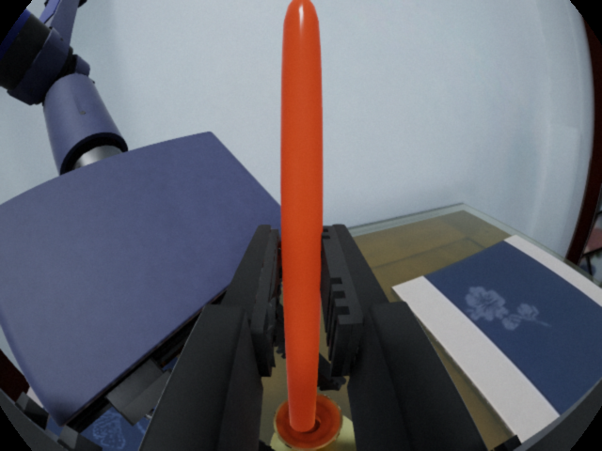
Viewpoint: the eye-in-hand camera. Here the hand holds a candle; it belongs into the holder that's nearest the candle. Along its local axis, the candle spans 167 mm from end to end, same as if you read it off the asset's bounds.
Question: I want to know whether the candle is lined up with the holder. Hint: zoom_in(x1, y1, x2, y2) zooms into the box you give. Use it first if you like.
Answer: zoom_in(230, 311, 370, 451)
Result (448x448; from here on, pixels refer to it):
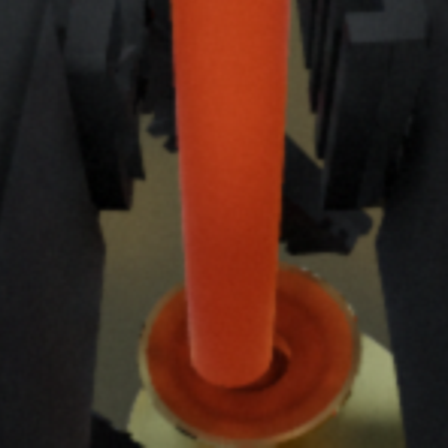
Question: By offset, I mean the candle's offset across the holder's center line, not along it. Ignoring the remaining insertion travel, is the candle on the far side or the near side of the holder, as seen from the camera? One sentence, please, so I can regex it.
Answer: It is on the near side.
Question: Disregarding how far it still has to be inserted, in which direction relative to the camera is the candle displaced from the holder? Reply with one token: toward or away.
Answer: toward
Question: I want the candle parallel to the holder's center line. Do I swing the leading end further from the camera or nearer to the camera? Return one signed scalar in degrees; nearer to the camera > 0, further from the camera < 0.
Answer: -9
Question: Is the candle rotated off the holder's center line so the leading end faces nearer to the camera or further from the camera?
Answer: nearer
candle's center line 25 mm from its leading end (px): [231, 267]
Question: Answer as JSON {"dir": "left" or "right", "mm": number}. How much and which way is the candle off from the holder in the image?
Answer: {"dir": "left", "mm": 2.9}
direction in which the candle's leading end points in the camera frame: [0.00, 0.97, 0.23]
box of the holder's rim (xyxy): [150, 268, 348, 436]
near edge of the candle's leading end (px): [242, 388]
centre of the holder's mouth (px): [248, 349]
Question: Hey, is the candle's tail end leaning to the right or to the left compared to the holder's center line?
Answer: right
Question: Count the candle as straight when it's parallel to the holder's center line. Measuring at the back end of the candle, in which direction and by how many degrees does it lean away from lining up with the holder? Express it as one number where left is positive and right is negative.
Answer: -9°
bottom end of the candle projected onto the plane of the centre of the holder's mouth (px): [235, 370]
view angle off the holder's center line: 20 degrees
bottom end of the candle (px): [231, 358]
